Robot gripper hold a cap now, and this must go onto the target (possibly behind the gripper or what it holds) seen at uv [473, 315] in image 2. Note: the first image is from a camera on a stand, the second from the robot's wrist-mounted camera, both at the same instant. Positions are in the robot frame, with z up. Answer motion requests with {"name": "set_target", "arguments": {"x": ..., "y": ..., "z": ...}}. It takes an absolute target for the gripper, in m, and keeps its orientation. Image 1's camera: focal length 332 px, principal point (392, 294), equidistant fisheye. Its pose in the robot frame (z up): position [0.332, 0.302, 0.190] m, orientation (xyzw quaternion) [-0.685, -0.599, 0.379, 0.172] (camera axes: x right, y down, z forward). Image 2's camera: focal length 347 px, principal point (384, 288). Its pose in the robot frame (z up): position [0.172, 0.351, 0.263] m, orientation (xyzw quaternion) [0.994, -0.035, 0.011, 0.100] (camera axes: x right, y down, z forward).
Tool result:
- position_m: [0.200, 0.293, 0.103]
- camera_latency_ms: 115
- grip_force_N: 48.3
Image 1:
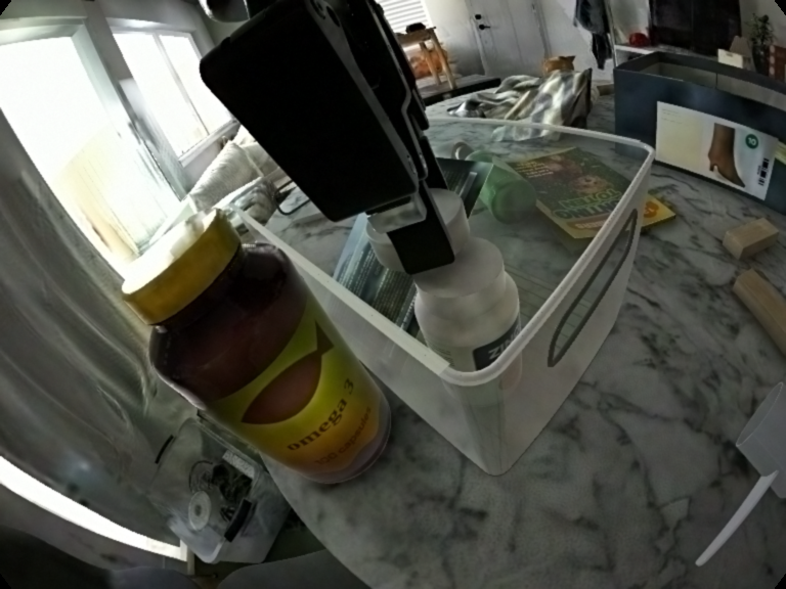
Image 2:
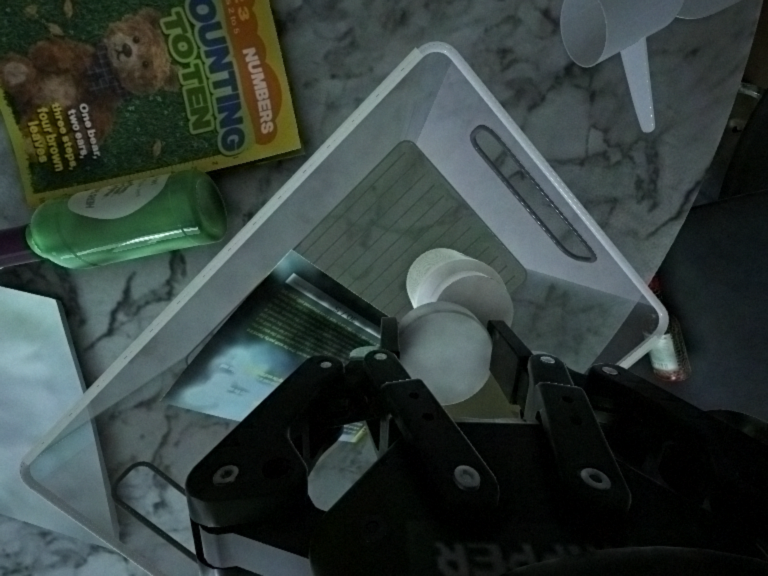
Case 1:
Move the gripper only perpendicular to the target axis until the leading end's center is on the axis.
{"name": "set_target", "arguments": {"x": 0.219, "y": 0.307, "z": 0.103}}
